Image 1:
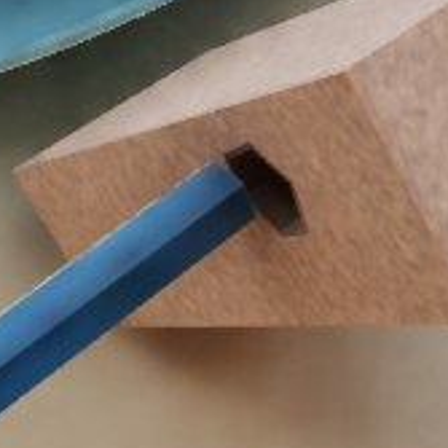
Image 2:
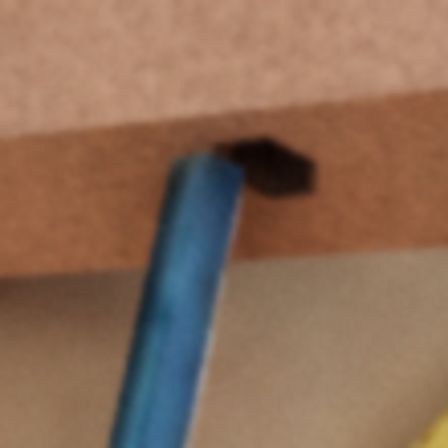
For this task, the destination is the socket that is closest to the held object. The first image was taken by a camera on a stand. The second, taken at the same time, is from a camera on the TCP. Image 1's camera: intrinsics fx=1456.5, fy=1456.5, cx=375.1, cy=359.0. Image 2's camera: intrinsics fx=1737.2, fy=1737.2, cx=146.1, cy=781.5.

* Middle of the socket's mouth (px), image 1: (266, 190)
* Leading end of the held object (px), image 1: (230, 187)
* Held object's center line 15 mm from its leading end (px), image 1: (103, 282)
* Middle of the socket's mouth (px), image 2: (268, 168)
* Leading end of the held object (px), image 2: (211, 170)
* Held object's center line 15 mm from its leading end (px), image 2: (180, 313)
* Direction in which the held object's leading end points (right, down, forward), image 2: [0.20, -0.96, 0.20]
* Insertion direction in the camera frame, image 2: [0.22, -0.94, 0.25]
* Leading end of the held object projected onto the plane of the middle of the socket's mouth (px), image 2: (212, 166)
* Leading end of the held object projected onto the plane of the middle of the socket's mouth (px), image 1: (234, 185)

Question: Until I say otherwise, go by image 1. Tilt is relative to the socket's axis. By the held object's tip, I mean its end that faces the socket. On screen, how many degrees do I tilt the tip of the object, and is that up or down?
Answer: 3°, down

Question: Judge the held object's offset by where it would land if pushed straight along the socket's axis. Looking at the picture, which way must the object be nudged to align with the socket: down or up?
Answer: Down

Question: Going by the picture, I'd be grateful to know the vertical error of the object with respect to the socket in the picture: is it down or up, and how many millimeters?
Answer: Up, 2.0 mm

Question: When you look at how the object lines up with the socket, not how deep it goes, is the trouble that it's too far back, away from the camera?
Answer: Yes

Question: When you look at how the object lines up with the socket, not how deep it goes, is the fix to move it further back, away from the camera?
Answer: No
